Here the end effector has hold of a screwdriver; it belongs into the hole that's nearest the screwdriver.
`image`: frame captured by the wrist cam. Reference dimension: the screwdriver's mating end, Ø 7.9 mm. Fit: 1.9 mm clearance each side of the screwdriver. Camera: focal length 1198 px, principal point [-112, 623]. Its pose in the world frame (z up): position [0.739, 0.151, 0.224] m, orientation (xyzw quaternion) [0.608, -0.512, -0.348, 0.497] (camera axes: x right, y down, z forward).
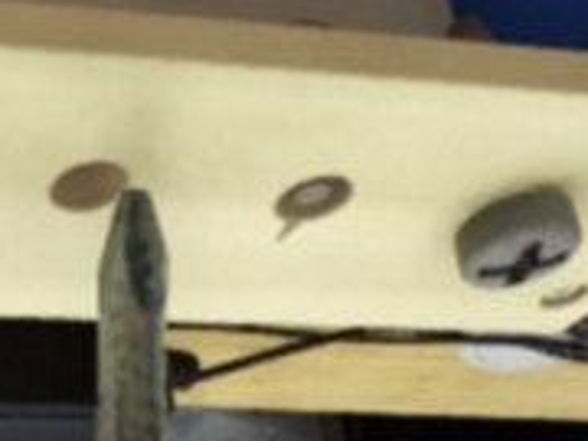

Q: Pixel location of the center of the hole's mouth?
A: [89, 187]
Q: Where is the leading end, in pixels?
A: [134, 194]
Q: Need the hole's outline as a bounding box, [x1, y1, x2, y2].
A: [51, 163, 127, 210]
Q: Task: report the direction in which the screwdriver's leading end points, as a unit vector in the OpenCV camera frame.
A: [0.07, -0.97, 0.25]
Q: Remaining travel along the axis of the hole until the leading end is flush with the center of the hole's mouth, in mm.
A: 4.1 mm
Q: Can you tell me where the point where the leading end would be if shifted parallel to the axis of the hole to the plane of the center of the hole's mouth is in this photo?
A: [130, 172]
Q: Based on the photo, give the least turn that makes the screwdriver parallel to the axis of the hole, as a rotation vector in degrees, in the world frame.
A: [8, 3, 0]
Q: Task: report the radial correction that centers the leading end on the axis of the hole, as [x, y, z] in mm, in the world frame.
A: [-4.6, 5.1, 0.0]
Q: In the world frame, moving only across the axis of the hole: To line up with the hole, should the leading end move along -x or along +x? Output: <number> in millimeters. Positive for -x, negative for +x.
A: 4.6
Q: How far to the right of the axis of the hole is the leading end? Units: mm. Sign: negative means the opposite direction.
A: 6.7
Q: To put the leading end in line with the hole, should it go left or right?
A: left
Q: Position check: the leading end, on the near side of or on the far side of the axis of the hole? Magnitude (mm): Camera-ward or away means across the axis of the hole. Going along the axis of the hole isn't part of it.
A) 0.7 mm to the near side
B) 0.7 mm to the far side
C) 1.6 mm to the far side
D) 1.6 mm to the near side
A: D
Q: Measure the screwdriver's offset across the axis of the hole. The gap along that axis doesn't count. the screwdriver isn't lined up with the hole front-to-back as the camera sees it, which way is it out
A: forward, toward the camera
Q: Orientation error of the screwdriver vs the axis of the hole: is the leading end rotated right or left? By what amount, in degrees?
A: right, 9°
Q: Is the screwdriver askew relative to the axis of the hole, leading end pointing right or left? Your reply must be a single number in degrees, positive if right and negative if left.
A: 9
